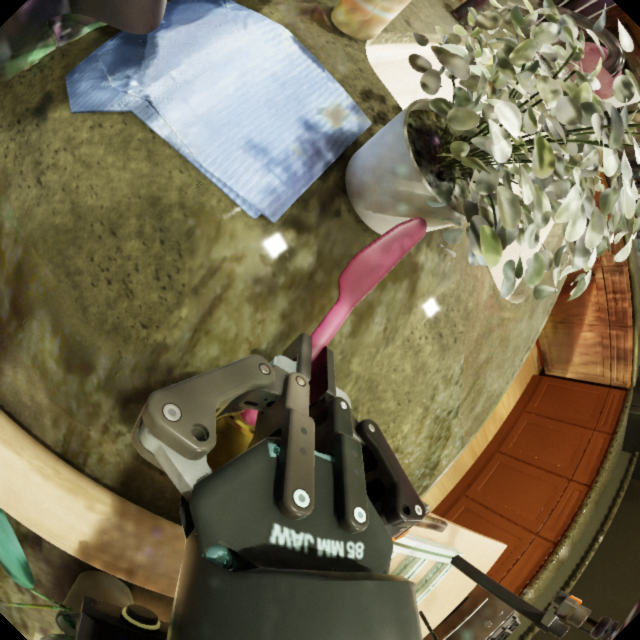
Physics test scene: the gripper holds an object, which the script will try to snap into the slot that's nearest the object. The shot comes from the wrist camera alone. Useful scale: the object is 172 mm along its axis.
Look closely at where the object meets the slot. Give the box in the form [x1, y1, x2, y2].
[200, 370, 300, 470]
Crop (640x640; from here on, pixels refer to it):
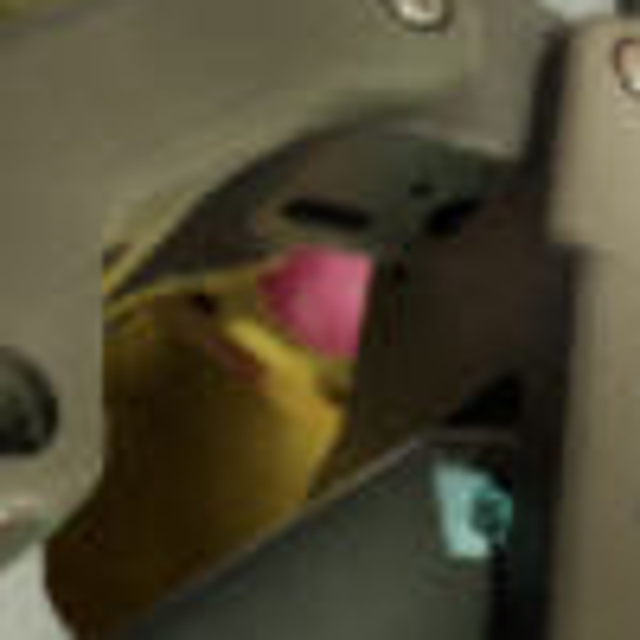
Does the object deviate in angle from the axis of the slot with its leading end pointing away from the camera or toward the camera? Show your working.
If it were straight, the object would be seen about 79° from end-on
It's seen about 67° from end-on
Its tail end leans 79 - 67 = 12° toward the camera, so its leading end points away from the camera
Final answer: Away
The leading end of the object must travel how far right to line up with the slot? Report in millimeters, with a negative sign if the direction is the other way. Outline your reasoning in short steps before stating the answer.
Leading end at [298, 341], slot at [281, 357]
Gap along the axis ≈ 2.3 mm
Pushed straight in, it lands at [284, 358]
Its miss has a component of 2.2 px right
Scale that way ≈ 10.36 px/mm
Offset = 2.2 / 10.36 = 0.2 mm
Final answer: -0.2
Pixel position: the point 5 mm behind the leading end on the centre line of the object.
[328, 305]
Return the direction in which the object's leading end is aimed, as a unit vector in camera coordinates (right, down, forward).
[-0.63, 0.77, -0.02]
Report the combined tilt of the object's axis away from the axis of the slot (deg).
12
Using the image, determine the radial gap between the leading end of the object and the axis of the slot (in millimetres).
0.4
